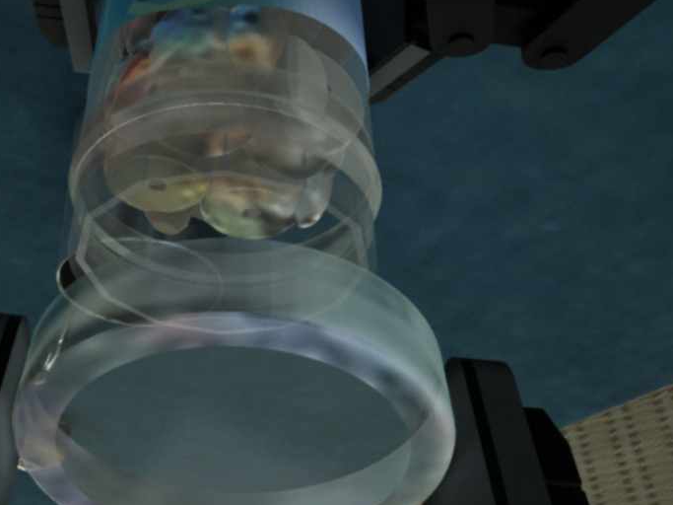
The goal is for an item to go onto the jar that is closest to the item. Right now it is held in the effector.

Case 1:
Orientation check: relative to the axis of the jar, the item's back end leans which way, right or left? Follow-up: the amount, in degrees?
1 degree left
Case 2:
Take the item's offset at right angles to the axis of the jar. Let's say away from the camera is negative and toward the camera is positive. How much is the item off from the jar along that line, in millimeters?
+11.7 mm
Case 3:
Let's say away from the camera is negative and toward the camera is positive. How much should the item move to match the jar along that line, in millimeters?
-11.7 mm
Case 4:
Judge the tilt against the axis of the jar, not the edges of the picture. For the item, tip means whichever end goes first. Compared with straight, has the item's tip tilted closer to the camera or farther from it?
Farther from the camera.
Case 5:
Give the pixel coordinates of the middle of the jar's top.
[218, 266]
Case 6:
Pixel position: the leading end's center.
[235, 387]
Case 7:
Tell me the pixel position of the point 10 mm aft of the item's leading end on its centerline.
[232, 452]
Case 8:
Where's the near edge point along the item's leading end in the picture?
[242, 237]
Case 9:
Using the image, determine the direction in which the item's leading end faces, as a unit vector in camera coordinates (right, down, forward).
[0.02, -0.66, 0.75]
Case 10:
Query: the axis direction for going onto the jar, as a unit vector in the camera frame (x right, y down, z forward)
[0.01, -0.80, 0.60]
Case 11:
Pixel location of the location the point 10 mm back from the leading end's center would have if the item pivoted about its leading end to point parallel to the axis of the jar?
[233, 459]
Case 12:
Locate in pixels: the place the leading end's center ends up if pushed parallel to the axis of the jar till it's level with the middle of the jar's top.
[238, 225]
